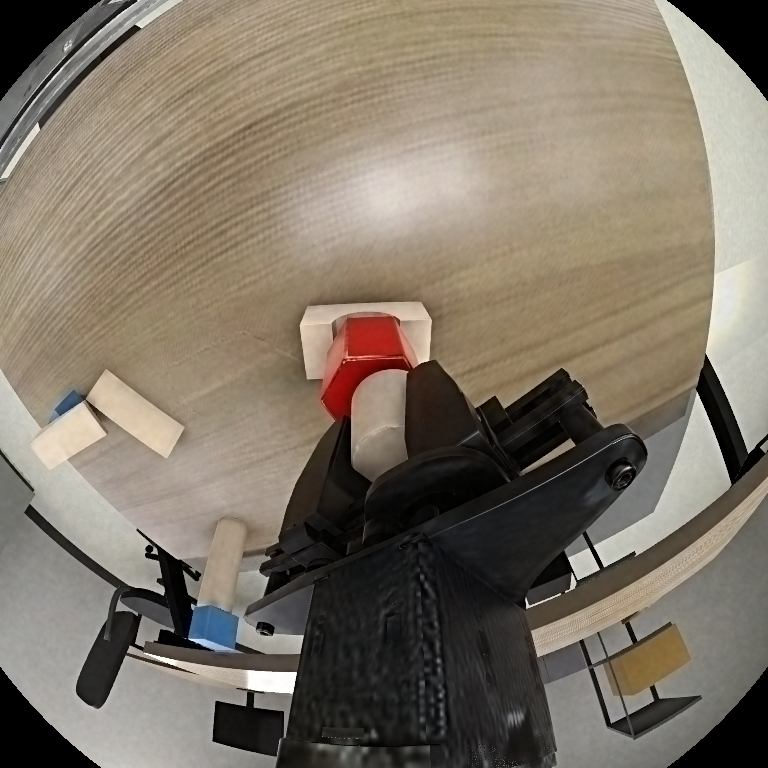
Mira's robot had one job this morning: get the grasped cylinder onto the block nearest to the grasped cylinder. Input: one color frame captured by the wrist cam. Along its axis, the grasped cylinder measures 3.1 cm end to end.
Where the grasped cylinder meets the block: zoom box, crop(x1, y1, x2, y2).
crop(290, 260, 510, 480)
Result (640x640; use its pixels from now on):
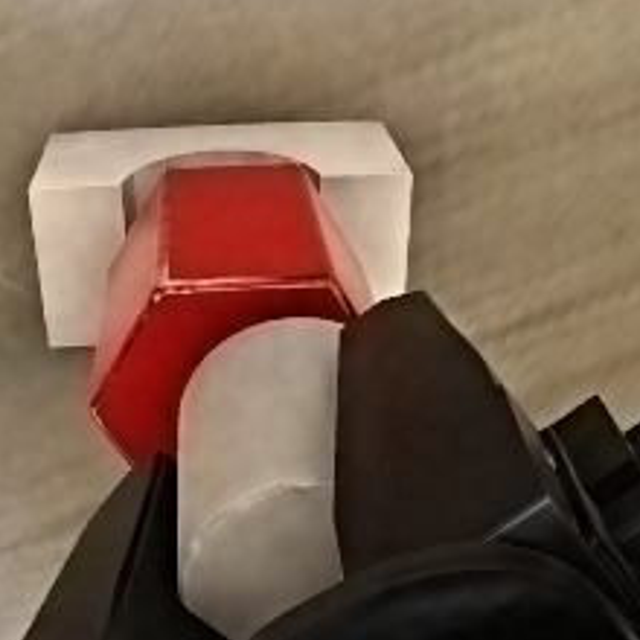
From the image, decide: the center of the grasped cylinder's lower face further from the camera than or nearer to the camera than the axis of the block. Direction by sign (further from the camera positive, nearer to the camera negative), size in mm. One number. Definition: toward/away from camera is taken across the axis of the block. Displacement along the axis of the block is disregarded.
-0.5
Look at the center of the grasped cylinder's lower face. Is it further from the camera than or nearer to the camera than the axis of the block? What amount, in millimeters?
0.5 mm nearer
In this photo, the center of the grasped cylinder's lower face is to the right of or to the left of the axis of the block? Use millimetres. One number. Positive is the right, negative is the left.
5.8
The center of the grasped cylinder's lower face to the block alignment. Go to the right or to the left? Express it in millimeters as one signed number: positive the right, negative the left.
-5.8
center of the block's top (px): [248, 411]
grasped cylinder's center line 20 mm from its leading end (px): [311, 520]
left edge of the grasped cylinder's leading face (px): [180, 430]
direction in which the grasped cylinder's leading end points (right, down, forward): [-0.07, -0.52, 0.85]
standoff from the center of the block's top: 2.9 mm
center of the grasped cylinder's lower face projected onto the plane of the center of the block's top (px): [292, 402]
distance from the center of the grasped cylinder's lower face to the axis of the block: 5.9 mm
